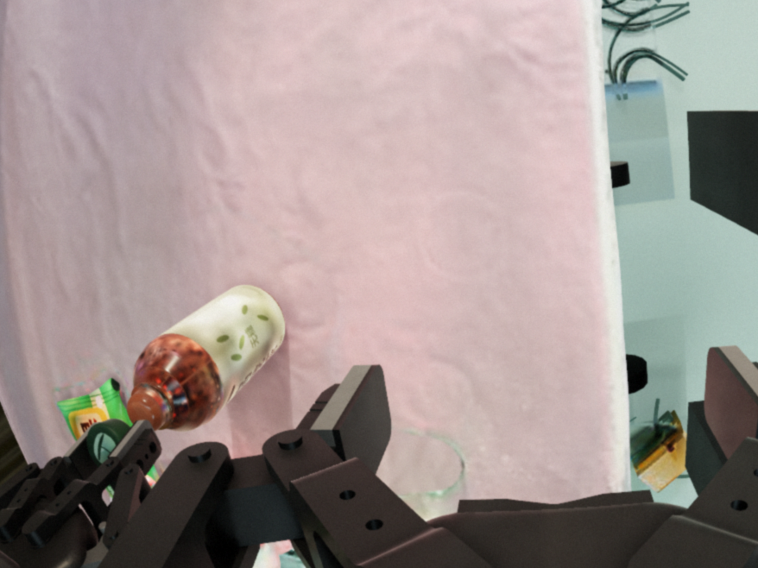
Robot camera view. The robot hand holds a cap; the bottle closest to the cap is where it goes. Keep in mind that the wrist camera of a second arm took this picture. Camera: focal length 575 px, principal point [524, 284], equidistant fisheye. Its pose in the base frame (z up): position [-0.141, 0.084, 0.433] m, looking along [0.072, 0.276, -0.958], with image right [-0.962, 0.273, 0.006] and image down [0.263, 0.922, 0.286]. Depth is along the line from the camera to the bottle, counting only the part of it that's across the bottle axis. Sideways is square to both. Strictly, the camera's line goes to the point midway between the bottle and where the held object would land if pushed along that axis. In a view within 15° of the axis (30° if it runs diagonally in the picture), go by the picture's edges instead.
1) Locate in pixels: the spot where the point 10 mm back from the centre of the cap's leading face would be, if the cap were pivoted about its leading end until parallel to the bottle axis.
[112, 451]
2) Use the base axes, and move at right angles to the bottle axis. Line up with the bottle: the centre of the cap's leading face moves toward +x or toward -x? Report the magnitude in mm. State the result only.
0.0 mm
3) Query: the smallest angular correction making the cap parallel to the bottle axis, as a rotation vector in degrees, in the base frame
[-14, 4, 0]
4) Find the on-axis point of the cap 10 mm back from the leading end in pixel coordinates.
[111, 447]
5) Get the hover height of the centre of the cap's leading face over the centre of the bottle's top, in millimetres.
23.9
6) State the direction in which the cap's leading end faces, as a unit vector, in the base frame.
[0.06, 0.25, -0.97]
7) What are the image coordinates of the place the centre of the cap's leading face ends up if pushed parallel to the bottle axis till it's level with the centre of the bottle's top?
[142, 423]
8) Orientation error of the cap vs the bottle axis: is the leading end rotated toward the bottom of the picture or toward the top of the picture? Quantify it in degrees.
12.5° down
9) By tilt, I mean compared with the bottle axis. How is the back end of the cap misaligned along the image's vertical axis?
Tilted up
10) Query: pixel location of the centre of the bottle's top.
[139, 417]
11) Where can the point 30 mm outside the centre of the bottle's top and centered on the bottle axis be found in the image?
[112, 442]
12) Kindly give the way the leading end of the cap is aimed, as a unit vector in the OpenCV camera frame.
[0.00, -0.03, 1.00]
